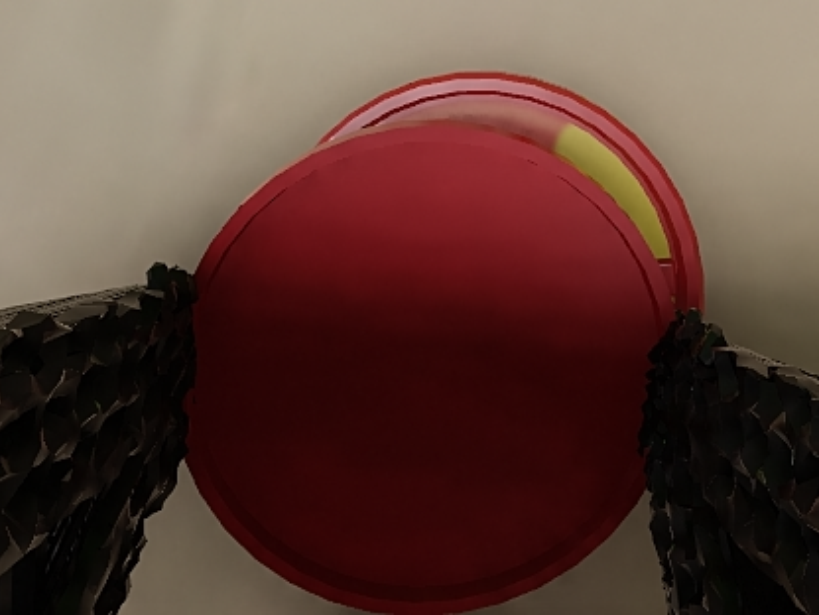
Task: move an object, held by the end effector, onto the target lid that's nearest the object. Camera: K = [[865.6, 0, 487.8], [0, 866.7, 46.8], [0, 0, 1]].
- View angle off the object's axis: 25 deg
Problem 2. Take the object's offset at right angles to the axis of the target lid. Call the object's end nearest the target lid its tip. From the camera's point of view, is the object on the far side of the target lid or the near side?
The far side
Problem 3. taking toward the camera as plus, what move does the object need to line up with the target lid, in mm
+5 mm
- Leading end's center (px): [430, 357]
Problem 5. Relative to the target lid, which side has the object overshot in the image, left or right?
Left
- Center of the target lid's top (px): [479, 295]
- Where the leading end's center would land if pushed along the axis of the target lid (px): [439, 329]
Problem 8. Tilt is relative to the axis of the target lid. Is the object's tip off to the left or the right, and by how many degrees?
The left, 8°
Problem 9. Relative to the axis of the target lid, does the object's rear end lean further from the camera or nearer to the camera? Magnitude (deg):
Further, 2 deg
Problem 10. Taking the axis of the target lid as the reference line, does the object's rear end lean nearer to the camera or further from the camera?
Further
